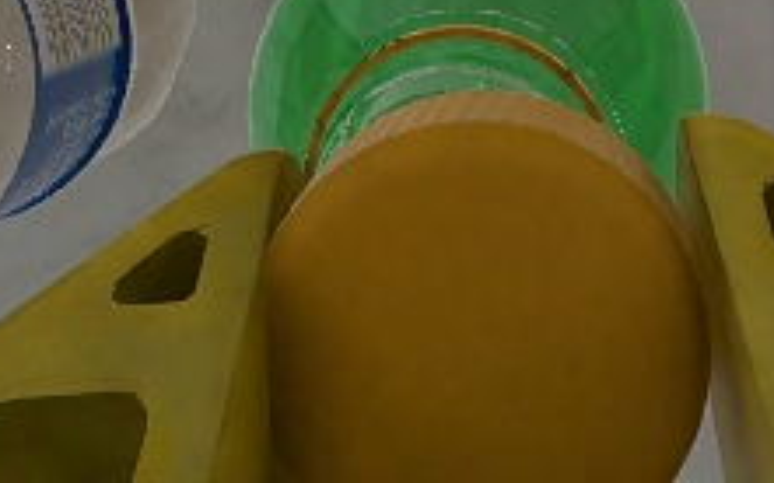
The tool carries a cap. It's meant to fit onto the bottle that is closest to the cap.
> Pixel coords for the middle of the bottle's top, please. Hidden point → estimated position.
(452, 214)

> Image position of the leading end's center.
(485, 301)

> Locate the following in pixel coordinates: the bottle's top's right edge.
(597, 214)

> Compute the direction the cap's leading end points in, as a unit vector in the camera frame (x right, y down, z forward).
[0.02, -0.01, 1.00]

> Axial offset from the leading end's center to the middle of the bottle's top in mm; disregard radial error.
Unclear when looking along the axis: roughly 13 to 27 mm. A side view would help.

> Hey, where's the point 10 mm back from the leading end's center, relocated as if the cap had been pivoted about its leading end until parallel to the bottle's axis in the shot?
(480, 349)

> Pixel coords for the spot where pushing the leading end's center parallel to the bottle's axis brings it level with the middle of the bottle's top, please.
(495, 223)

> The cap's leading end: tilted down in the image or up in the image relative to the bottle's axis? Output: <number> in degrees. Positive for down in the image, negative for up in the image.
1

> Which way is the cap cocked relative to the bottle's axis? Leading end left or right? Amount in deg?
Right, 1°

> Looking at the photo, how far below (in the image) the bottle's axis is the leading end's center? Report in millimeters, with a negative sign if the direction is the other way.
1

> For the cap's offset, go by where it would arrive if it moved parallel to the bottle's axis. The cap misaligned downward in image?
Yes
